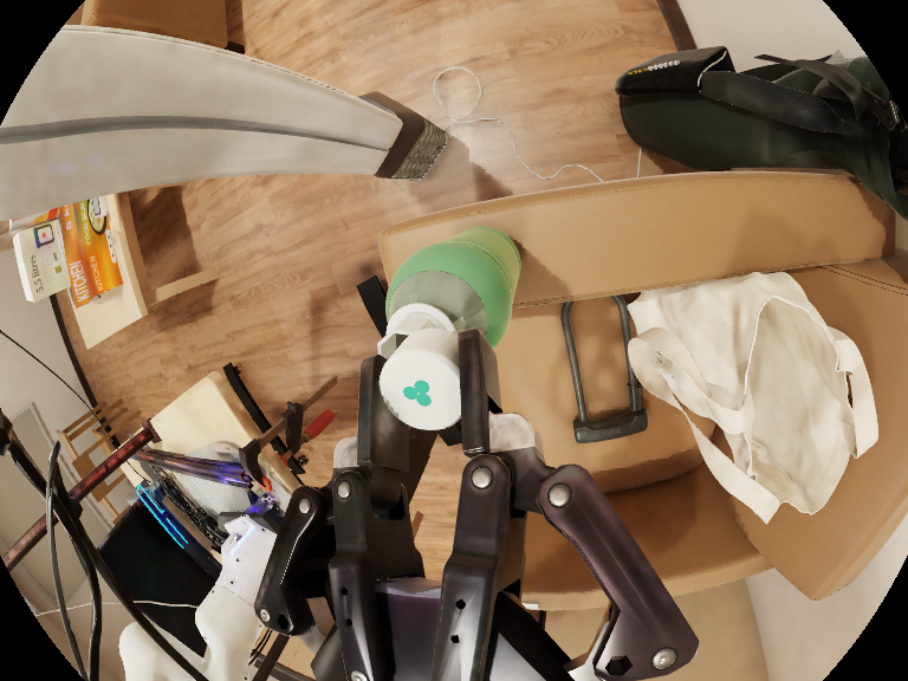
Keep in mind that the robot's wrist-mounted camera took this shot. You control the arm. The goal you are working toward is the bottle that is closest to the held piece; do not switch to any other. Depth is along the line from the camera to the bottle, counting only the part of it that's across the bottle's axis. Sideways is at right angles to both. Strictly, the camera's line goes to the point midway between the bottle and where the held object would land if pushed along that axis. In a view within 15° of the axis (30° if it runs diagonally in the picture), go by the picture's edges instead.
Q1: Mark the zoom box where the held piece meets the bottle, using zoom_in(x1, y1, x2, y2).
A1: zoom_in(340, 220, 570, 450)
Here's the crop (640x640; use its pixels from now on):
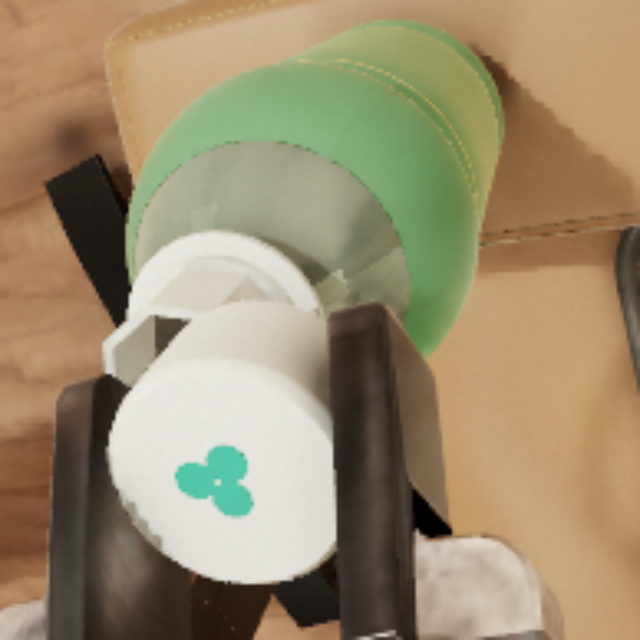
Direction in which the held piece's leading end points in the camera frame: [0.20, -0.39, 0.90]
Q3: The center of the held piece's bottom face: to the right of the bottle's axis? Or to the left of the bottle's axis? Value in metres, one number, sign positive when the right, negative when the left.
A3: 0.011
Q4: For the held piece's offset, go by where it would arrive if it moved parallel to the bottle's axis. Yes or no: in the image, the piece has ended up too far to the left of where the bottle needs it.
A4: No
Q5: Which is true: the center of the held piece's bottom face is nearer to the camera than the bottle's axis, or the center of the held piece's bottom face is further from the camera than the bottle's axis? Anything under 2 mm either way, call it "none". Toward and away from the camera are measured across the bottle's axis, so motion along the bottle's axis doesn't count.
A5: Nearer
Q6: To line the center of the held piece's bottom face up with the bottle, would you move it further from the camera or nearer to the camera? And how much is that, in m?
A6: Further, 0.008 m
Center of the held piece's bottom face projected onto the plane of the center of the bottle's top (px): [277, 393]
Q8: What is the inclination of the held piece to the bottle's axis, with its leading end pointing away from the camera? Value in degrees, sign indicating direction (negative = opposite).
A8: 1
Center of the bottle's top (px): [180, 385]
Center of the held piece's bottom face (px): [268, 409]
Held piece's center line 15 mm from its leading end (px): [236, 467]
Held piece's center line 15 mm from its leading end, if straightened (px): [233, 468]
